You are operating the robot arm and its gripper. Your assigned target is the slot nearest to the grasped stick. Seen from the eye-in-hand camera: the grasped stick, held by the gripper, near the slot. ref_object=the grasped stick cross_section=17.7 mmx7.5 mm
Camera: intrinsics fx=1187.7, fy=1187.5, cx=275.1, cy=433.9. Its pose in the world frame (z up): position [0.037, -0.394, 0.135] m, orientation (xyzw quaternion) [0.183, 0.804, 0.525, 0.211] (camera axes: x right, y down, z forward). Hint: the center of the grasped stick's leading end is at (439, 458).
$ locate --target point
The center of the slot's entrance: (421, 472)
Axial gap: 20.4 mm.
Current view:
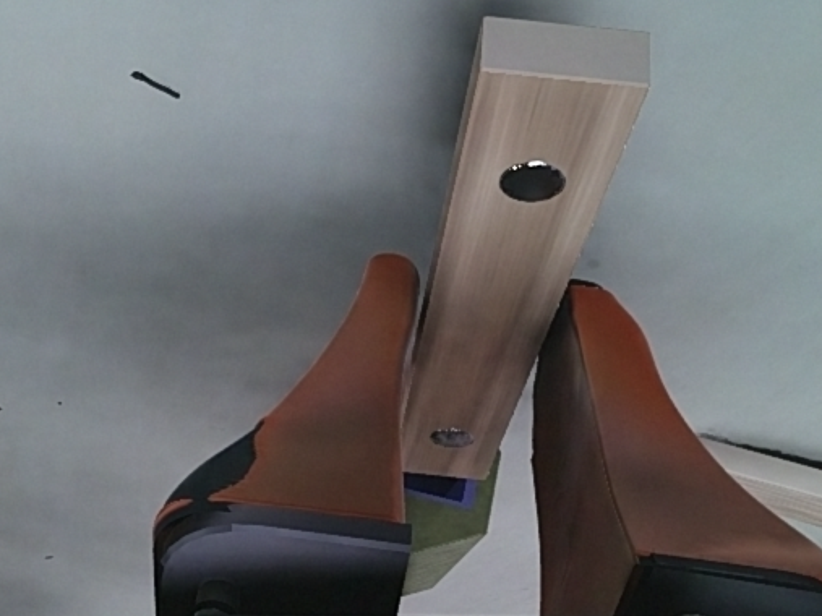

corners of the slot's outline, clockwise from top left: (382, 442), (469, 465), (462, 503), (373, 480)
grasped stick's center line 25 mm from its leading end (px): (457, 401)
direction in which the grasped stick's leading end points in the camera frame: [0.01, 0.41, 0.91]
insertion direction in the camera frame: [-0.10, 0.35, 0.93]
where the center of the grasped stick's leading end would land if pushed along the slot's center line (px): (416, 491)
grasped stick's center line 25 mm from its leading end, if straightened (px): (474, 409)
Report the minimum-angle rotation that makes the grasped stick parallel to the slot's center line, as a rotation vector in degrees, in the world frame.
[-2, 2, -7]
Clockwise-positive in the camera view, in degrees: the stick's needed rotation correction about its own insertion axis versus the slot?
6°
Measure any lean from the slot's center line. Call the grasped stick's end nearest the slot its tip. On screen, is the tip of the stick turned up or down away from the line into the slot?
down
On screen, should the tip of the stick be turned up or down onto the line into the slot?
up
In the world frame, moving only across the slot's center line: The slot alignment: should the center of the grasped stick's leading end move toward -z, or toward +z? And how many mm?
-z, 4.2 mm
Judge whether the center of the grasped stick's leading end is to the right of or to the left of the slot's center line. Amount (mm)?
left, 1.3 mm
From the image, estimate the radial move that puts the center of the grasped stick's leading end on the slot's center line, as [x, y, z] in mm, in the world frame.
[-0.5, 0.4, -4.2]
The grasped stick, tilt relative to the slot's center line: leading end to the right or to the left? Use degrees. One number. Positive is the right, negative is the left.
+6
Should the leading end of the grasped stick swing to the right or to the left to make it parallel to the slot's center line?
left
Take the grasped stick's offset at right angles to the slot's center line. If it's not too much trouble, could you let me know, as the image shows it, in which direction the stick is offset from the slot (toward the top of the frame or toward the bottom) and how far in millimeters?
Toward the bottom of the frame, 4.1 mm
